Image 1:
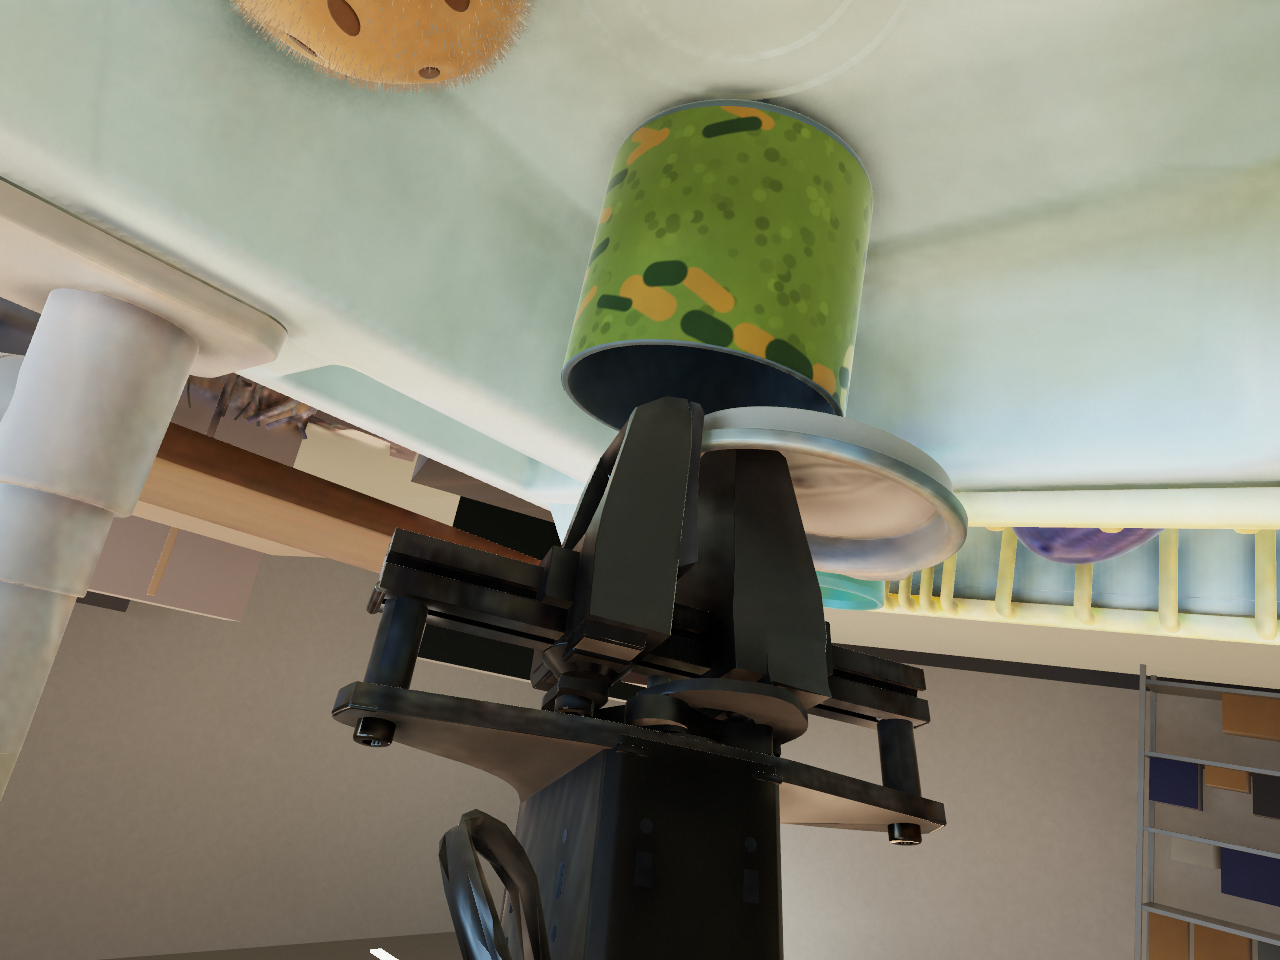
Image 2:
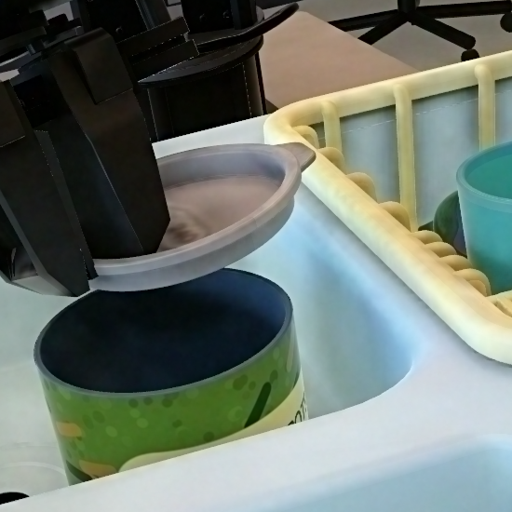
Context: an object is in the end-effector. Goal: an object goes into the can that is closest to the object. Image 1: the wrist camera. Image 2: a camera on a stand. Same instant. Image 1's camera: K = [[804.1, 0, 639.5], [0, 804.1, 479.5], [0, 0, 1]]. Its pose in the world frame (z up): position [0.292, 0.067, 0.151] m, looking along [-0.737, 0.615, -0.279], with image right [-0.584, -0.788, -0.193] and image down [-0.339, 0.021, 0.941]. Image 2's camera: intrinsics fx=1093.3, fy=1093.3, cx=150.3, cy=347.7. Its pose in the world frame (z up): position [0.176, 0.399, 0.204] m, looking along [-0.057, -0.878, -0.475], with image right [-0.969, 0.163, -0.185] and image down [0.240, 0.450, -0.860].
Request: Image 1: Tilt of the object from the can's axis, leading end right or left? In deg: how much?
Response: right, 4°

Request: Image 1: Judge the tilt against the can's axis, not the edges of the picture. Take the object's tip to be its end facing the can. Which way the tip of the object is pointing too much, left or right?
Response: It points too much to the right.

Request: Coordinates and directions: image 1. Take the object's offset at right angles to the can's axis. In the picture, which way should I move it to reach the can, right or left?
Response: left

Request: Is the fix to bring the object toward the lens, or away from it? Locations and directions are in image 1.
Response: Away from the lens, 2 mm.

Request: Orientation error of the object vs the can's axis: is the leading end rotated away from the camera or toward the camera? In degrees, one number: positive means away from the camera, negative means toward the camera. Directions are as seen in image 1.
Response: 6

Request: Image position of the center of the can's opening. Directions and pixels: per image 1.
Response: x=699, y=409

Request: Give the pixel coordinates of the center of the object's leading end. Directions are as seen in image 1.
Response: x=808, y=477

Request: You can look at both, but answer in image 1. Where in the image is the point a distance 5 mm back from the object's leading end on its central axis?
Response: x=803, y=499

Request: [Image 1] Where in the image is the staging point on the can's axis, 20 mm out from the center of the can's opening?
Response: x=683, y=494

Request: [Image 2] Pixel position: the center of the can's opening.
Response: x=161, y=324

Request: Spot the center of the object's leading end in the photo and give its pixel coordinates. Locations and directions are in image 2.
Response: x=181, y=232

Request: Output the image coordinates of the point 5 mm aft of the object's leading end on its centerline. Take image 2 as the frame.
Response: x=176, y=214

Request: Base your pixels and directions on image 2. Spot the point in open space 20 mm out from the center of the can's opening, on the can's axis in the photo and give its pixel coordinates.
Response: x=146, y=249

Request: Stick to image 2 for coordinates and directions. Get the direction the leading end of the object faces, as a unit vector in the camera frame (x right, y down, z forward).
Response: [0.30, 0.83, 0.48]

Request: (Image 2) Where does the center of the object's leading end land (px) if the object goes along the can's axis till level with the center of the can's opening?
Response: x=190, y=276

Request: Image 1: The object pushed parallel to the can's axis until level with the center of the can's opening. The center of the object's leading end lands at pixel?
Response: x=815, y=423
